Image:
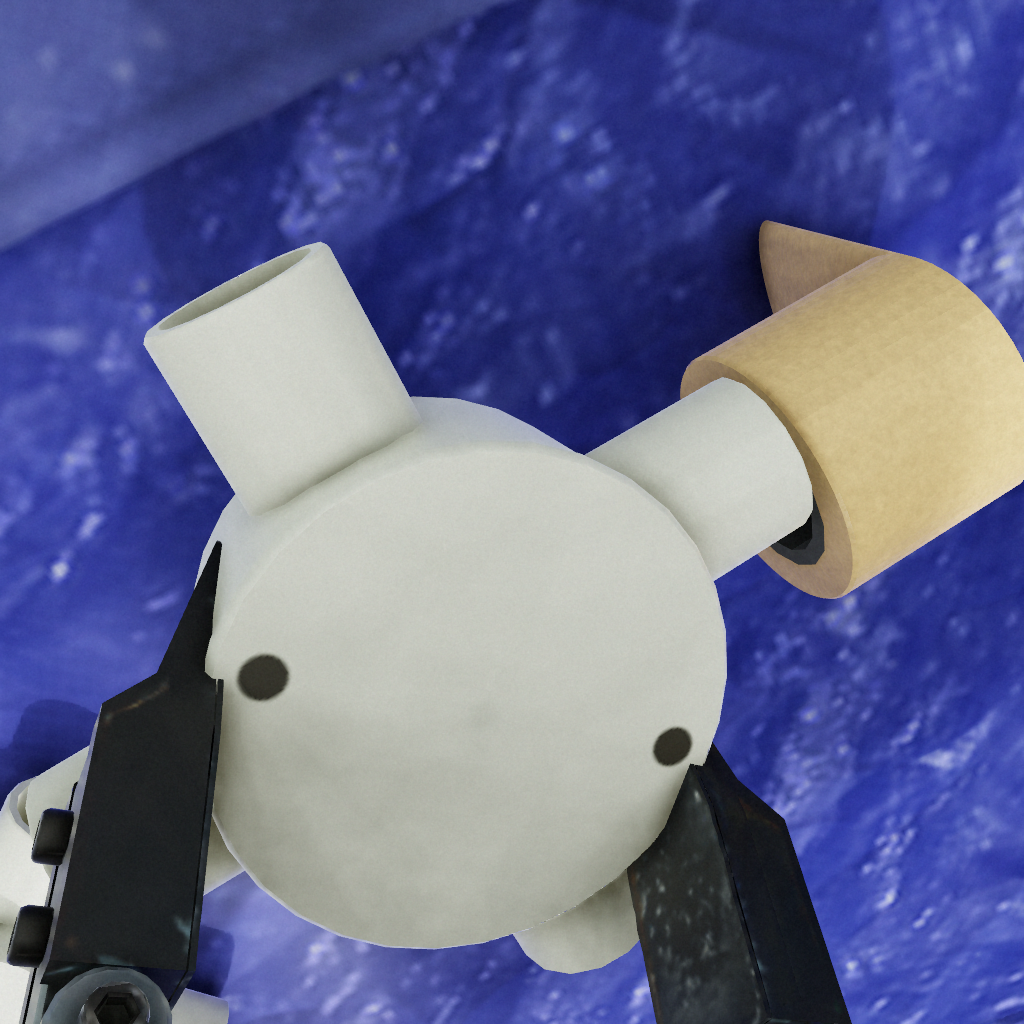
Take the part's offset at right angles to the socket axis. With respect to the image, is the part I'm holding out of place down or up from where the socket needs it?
up
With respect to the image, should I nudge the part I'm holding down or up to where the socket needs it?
down
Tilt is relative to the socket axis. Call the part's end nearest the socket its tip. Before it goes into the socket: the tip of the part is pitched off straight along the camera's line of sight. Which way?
Toward the lens
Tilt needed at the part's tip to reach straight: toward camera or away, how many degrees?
Away, 1.7°
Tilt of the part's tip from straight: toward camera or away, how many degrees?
Toward, 1.7°
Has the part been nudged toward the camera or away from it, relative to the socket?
Toward it
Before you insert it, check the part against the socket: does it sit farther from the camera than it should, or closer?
Closer
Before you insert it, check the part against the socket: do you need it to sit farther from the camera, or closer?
Farther
